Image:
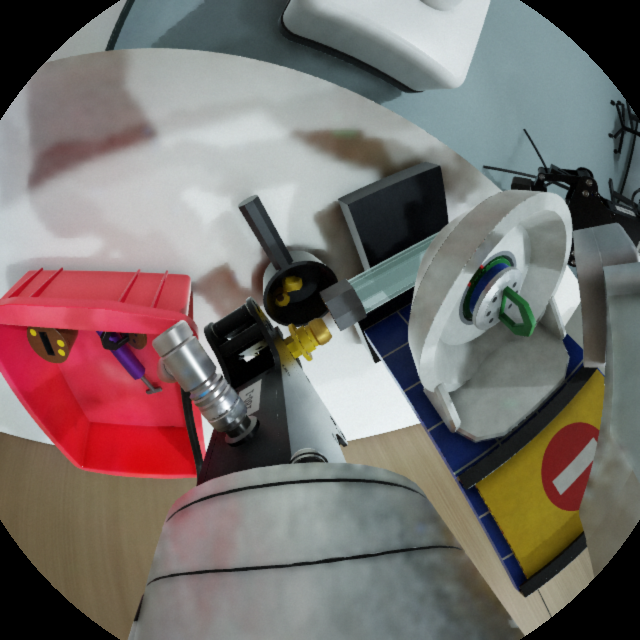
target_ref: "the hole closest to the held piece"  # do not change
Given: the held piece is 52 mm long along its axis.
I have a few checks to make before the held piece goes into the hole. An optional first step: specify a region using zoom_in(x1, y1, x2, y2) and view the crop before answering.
zoom_in(250, 270, 350, 370)
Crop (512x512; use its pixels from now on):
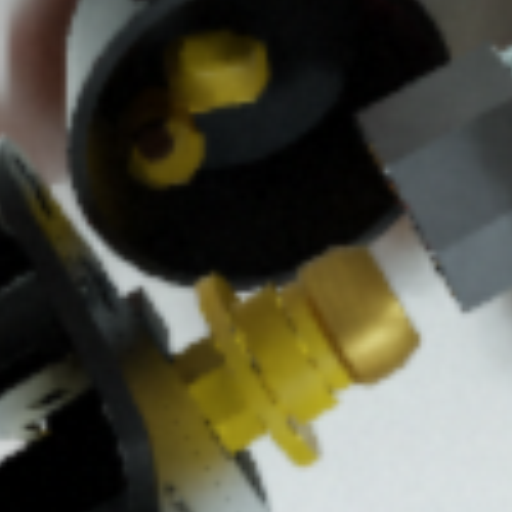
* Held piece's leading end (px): [394, 292]
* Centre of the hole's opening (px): [408, 217]
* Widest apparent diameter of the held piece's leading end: 122 px
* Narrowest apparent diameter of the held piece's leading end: 1 px
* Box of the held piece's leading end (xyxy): [364, 239, 425, 345]
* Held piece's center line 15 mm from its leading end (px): [295, 350]
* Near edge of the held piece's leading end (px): [395, 294]
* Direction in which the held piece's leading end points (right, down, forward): [0.87, -0.50, -0.02]
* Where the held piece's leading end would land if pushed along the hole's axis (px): [437, 268]
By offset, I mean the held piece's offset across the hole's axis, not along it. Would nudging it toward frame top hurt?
No
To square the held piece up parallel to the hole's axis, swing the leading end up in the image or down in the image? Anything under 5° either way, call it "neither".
neither
